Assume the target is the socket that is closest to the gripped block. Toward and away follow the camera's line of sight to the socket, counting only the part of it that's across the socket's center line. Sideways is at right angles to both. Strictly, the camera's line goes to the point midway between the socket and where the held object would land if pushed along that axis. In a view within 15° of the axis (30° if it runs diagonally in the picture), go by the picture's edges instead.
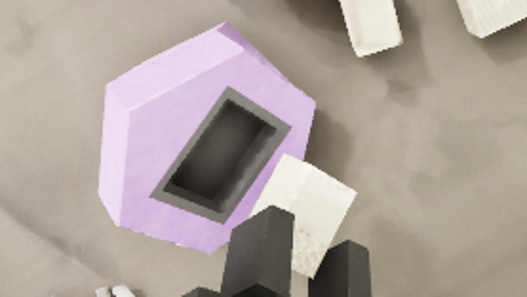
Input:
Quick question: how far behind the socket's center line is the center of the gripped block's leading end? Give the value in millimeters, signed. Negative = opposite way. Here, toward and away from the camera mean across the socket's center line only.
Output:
+11.9
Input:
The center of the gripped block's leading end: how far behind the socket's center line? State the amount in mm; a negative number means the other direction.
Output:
+11.9
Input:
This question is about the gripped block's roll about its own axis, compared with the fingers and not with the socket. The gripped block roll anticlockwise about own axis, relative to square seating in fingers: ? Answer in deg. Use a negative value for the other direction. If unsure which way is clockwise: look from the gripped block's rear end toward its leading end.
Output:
-1
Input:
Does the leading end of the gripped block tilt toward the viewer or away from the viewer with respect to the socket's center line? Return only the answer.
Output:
Away
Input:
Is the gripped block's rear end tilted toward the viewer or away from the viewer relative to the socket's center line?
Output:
Toward
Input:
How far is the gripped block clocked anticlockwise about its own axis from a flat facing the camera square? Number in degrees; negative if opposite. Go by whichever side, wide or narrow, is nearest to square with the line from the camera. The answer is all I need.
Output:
+2
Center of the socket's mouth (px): [225, 159]
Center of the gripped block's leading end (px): [284, 207]
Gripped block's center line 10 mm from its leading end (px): [304, 218]
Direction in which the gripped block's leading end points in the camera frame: [-0.59, -0.15, 0.79]
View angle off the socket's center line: 40°
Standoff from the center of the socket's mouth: 16.8 mm
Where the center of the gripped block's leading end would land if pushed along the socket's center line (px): [253, 177]
